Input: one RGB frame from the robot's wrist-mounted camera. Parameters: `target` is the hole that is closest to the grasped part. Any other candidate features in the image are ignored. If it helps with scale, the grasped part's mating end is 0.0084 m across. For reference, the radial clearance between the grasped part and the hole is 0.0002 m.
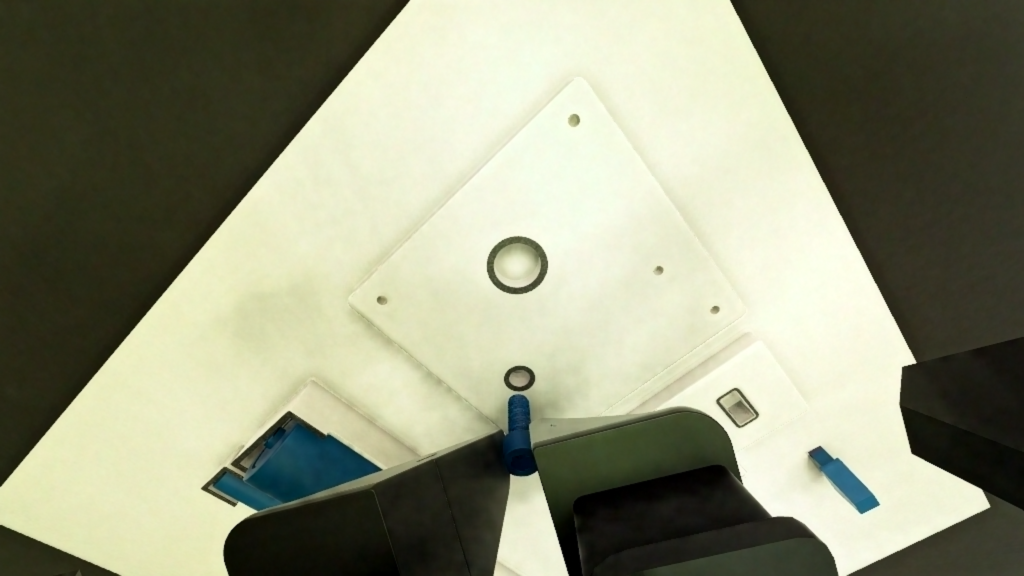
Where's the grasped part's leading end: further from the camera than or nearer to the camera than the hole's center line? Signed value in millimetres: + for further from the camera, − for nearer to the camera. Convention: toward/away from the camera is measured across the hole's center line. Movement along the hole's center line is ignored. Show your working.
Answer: Leading end at [518, 402], hole at [519, 378]
Gap along the axis ≈ 9.7 mm
Pushed straight in, it lands at [517, 386]
Its miss has a component of 7.5 px further from the camera
Scale that way ≈ 1.97 px/mm
Offset = 7.5 / 1.97 = 3.8 mm
Final answer: 3.8
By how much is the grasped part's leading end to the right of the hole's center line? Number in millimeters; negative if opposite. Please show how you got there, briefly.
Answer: Leading end at [518, 402], hole at [519, 378]
Gap along the axis ≈ 9.7 mm
Pushed straight in, it lands at [517, 386]
Its miss has a component of 3.4 px to the left
Scale that way ≈ 2.4 px/mm
Offset = 3.4 / 2.4 = 1.4 mm
Final answer: -1.4
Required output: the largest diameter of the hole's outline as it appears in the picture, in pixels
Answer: 21 px
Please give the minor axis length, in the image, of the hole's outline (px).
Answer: 17 px
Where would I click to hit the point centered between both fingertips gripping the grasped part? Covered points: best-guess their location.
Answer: [524, 434]
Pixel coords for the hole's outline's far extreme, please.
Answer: [520, 387]
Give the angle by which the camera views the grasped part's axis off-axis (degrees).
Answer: 40 deg
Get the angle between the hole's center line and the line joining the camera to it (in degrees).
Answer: 37 deg
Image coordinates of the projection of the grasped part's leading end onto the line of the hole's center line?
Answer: [521, 394]
